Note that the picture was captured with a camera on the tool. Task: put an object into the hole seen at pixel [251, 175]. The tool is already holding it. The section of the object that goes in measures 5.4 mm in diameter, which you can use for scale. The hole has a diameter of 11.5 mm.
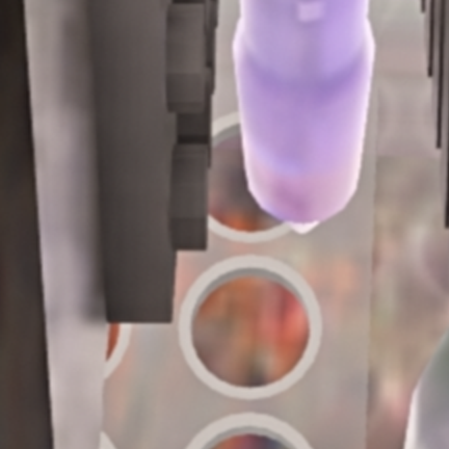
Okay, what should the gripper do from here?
Move the object 5 mm to the left and 6 mm away from the viewer. Then guide it straight in.
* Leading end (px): (301, 226)
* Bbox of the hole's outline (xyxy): [194, 120, 309, 231]
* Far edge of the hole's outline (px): (249, 120)
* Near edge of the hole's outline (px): (254, 231)
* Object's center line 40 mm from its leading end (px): (303, 65)
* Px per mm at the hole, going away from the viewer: 9.6
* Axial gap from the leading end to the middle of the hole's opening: 1 mm
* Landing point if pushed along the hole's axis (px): (302, 228)
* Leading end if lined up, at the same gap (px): (251, 172)
